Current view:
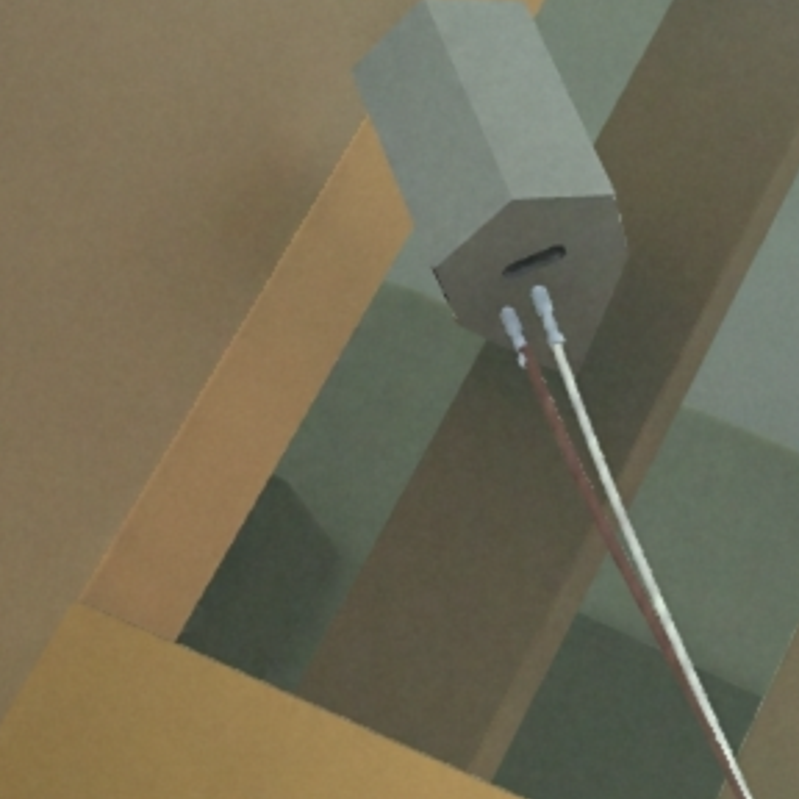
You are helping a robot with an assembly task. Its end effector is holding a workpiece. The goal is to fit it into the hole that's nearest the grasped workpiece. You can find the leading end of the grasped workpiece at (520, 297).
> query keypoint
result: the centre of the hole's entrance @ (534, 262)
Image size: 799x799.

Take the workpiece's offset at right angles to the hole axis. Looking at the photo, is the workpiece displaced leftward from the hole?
Yes
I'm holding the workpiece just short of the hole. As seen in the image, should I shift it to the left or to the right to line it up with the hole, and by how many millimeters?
To the right, 3.0 mm
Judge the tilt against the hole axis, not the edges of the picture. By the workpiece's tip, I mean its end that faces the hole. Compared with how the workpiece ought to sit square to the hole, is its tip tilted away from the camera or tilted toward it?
Toward it
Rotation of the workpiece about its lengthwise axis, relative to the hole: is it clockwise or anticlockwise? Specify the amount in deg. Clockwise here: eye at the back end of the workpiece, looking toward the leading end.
anticlockwise, 30.9 degrees
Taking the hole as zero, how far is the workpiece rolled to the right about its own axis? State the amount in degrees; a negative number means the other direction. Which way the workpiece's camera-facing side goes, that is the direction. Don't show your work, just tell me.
-30.9
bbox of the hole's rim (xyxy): [501, 245, 567, 279]
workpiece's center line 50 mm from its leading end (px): (691, 702)
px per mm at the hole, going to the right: 9.0
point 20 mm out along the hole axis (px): (598, 407)
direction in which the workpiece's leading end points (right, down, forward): [-0.37, -0.88, 0.29]
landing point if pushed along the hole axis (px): (510, 272)
